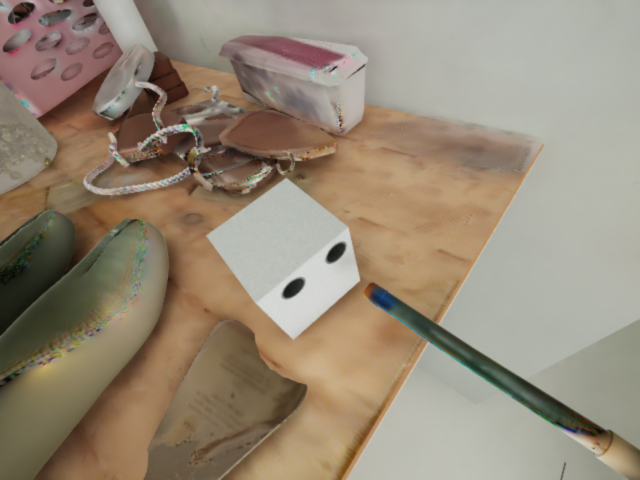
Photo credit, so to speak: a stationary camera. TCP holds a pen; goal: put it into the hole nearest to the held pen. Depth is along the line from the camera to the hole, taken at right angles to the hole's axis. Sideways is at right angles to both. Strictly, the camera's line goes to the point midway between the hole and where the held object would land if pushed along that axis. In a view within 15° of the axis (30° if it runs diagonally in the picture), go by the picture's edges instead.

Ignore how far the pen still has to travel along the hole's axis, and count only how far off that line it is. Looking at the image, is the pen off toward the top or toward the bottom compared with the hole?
It's off toward the bottom of the image.
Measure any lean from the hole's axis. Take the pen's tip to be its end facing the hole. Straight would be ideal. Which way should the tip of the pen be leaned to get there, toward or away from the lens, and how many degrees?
Away from the lens, 2.8°
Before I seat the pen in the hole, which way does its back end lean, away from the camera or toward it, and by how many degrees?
Away from the camera, by 2.8 degrees.
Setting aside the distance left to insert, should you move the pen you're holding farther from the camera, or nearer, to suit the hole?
Nearer
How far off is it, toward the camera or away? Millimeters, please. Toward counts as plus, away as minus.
-6.6 mm
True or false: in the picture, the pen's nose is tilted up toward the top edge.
False
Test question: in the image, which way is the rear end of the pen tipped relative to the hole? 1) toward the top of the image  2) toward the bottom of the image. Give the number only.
1
